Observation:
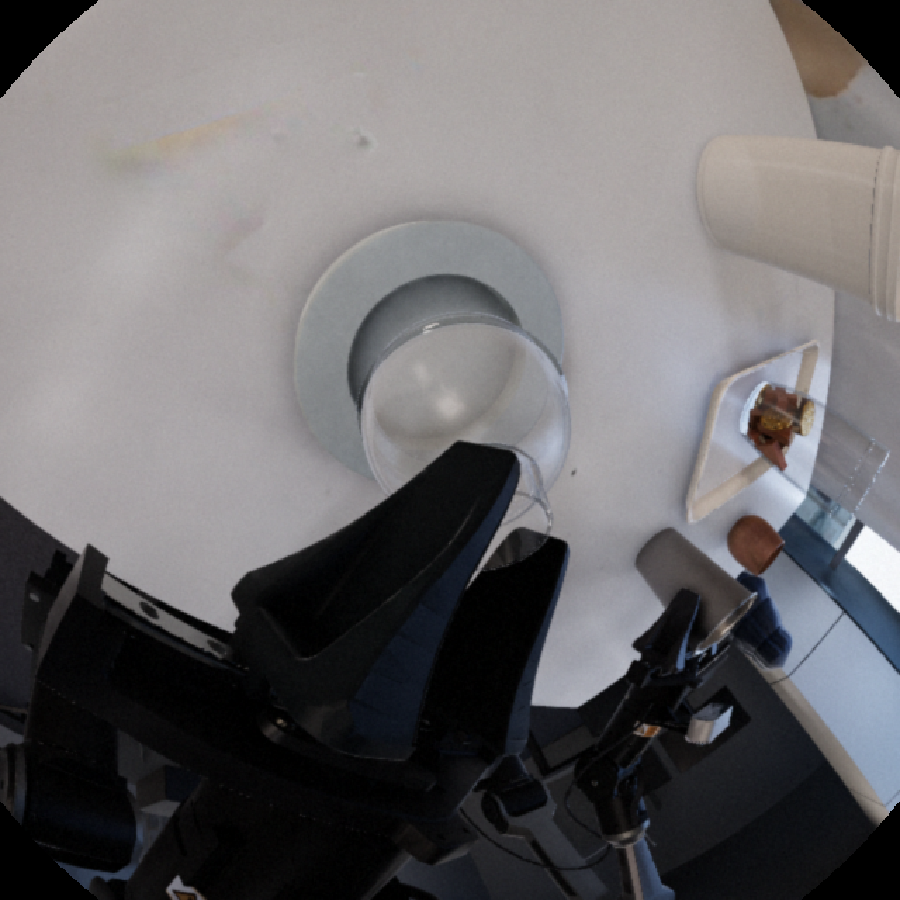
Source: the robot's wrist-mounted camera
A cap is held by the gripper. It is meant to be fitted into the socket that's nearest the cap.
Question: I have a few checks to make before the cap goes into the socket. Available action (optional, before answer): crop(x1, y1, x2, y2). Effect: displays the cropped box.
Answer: crop(200, 180, 530, 510)
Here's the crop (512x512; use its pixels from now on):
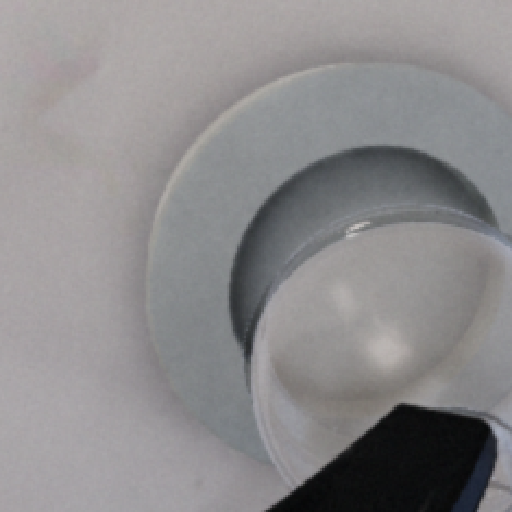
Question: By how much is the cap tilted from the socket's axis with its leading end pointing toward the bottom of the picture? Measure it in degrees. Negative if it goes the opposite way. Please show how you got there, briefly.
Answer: Leading end at [404, 336]
20 mm back along its center line: [413, 379]
If it were straight, that would be at [432, 368]
The difference has a component of 9.3 px toward the bottom of the picture
At about 3.42 px/mm, that's 9.3 / 3.42 = 2.7 mm
Its back end leans asin(2.7 / 20) = 8° that way, so its leading end points toward the top of the picture
Final answer: -8
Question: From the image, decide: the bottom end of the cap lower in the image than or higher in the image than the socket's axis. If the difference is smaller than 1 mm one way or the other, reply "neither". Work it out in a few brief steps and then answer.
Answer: Leading end at [404, 336], socket at [376, 291]
Gap along the axis ≈ 12.7 mm
Pushed straight in, it lands at [389, 319]
Its miss has a component of 29.9 px toward the bottom of the picture
Scale that way ≈ 3.11 px/mm
Offset = 29.9 / 3.11 = 9.6 mm
Final answer: lower
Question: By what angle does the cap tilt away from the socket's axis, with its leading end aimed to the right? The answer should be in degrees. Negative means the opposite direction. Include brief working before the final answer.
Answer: Leading end at [404, 336]
20 mm back along its center line: [413, 379]
If it were straight, that would be at [432, 368]
The difference has a component of 17.7 px to the left
At about 3.66 px/mm, that's 17.7 / 3.66 = 4.8 mm
Its back end leans asin(4.8 / 20) = 14° that way, so its leading end points to the right
Final answer: 14
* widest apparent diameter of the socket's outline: 289 px
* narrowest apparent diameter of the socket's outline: 257 px
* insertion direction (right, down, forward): [-0.33, -0.51, 0.79]
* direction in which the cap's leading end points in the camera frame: [-0.09, -0.65, 0.76]
